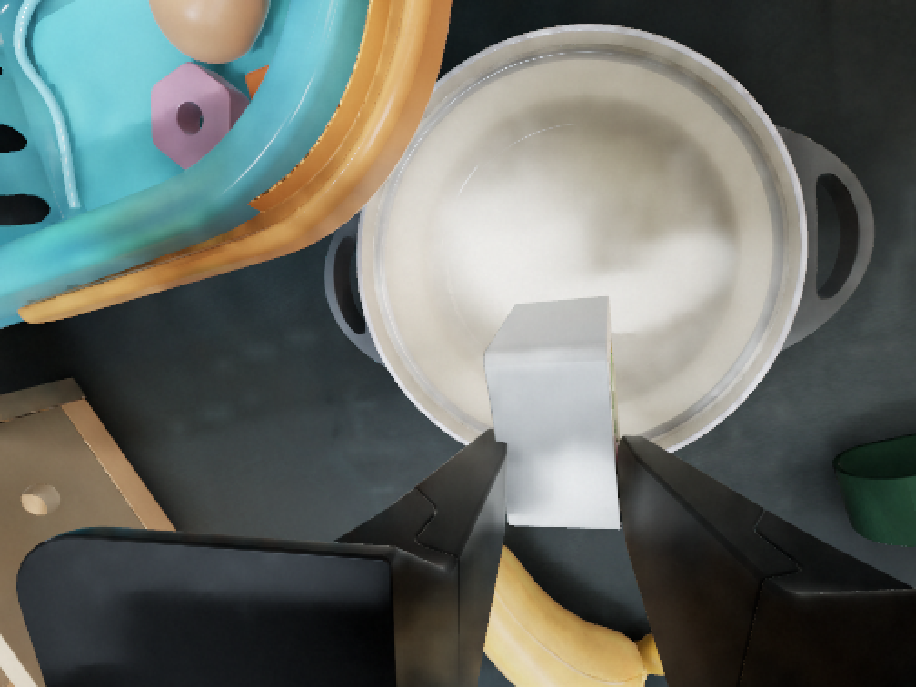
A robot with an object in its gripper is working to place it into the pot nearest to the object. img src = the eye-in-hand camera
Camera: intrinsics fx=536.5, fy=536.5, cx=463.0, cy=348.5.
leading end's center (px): (569, 371)
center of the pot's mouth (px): (557, 266)
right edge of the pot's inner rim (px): (799, 269)
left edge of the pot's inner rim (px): (360, 264)
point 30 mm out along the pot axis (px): (543, 272)
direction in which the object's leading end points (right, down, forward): [0.26, -0.34, 0.90]
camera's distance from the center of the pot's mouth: 14.4 cm
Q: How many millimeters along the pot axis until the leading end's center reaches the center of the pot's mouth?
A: Hard to tell when looking along the axis: about 6 to 21 mm. A look from the side would settle it.
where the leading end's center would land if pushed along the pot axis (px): (573, 358)
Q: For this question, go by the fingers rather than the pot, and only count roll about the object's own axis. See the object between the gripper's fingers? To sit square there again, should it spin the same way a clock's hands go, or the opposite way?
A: It should spin the same way as a clock's hands, by 9°.
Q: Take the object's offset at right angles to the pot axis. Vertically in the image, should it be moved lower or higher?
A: Higher
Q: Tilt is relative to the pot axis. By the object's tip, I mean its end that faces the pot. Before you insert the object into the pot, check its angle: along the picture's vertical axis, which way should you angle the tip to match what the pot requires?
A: Down
